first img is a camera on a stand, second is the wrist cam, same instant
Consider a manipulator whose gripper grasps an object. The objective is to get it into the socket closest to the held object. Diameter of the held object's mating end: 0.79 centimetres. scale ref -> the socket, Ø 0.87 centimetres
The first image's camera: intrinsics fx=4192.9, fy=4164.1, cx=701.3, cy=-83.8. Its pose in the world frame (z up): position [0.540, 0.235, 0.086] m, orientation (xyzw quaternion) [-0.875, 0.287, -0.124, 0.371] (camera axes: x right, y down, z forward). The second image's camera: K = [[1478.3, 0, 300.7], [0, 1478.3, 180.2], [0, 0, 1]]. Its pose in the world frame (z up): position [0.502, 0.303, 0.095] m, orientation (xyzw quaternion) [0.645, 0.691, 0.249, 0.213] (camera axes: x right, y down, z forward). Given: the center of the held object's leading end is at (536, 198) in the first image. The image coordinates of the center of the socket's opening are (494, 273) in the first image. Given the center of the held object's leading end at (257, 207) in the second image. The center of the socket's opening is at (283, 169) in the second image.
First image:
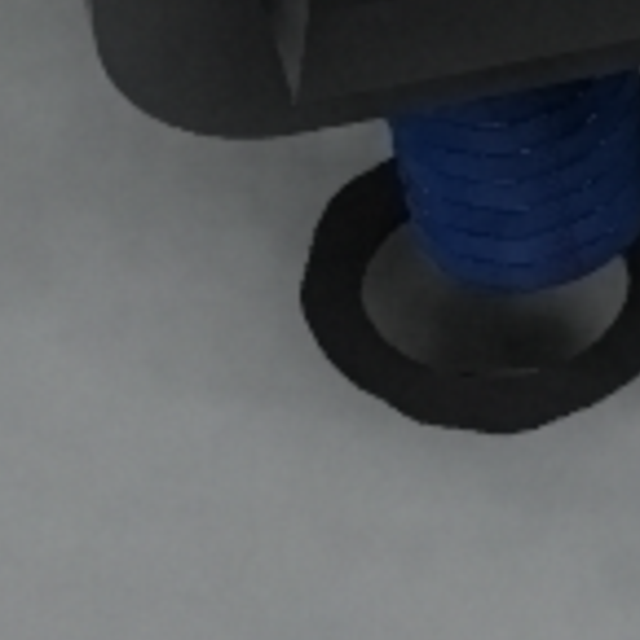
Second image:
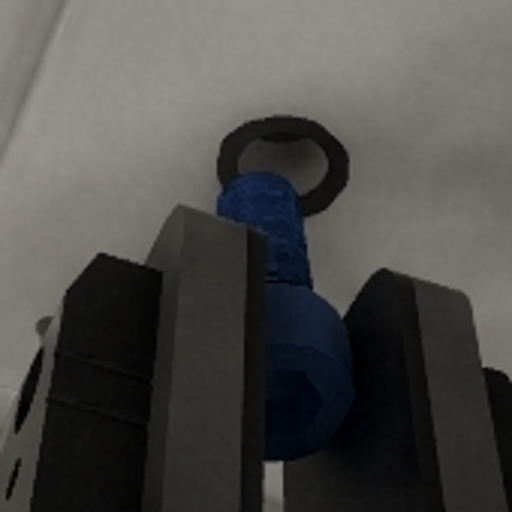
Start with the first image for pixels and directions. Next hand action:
Swing the object's rear end 6° to the right, pivoting on its leading end. Shift the object 1.4 mm to the left and 2.0 mm further from the camera. Then slide it straight in.
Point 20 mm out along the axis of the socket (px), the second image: (286, 312)
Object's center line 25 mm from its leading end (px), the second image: (276, 382)
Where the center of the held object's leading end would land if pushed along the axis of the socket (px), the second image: (257, 169)
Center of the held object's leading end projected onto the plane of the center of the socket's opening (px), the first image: (540, 317)
